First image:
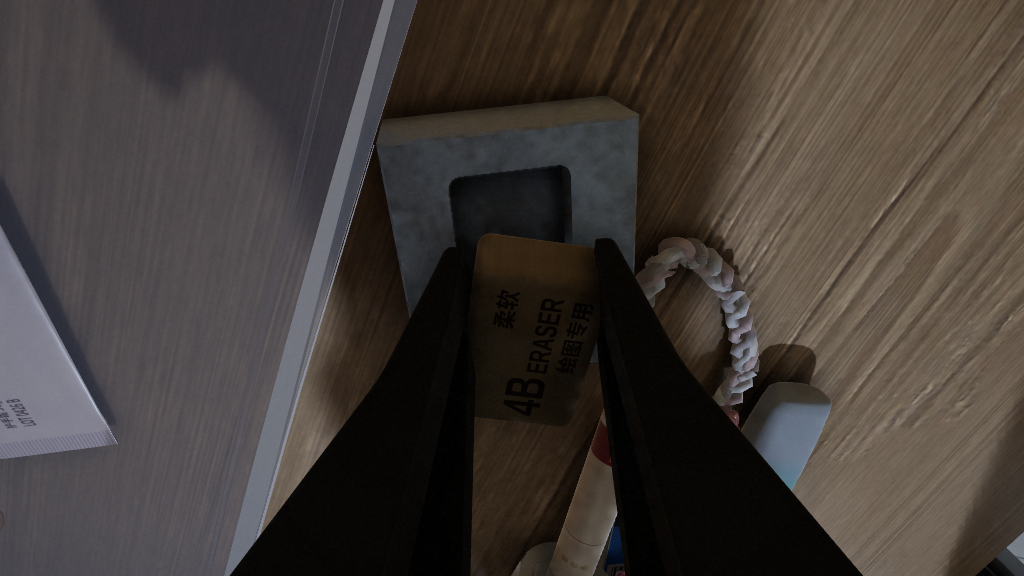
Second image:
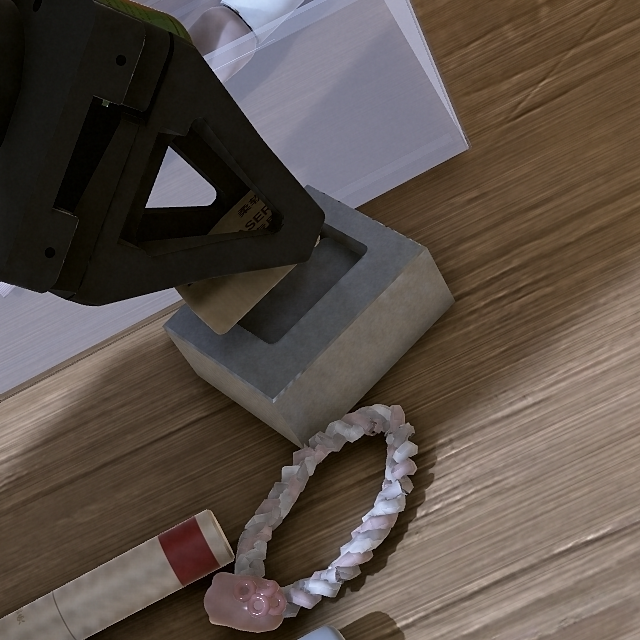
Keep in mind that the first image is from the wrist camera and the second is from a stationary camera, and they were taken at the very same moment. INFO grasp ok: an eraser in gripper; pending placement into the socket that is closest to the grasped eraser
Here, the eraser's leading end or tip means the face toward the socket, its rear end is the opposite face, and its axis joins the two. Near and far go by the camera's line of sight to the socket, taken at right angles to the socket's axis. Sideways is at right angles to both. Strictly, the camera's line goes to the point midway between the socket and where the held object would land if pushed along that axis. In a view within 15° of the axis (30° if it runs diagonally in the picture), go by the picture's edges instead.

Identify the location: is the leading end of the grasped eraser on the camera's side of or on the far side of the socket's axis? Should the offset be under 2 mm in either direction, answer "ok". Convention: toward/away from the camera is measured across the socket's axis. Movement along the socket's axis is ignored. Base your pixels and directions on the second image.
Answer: Camera's side
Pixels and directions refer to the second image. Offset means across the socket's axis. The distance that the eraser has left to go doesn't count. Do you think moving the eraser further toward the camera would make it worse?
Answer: Yes
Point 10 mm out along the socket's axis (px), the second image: [279, 257]
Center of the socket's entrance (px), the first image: [516, 257]
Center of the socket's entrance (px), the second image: [293, 279]
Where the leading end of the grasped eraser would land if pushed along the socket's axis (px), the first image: [518, 288]
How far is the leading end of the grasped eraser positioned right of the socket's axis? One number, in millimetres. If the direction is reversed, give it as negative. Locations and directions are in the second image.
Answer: -7
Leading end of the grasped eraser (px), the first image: [527, 314]
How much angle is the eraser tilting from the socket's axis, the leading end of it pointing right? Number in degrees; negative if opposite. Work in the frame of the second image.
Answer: +11
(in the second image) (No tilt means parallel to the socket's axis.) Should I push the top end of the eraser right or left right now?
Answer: Right
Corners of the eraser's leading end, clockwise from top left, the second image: [192, 301], [290, 206], [325, 240], [222, 339]
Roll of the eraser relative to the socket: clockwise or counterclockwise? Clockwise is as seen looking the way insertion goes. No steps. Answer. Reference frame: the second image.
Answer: Clockwise
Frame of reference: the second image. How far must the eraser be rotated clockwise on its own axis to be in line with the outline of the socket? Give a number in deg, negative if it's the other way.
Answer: -12
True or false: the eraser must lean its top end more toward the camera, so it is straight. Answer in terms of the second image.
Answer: True
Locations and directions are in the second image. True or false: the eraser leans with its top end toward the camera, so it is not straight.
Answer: False
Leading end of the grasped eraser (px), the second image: [257, 271]
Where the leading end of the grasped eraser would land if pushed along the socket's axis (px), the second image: [274, 298]
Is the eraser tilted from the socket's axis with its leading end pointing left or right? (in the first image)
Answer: Right
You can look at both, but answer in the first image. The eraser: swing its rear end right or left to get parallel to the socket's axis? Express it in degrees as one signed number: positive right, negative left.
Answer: +12
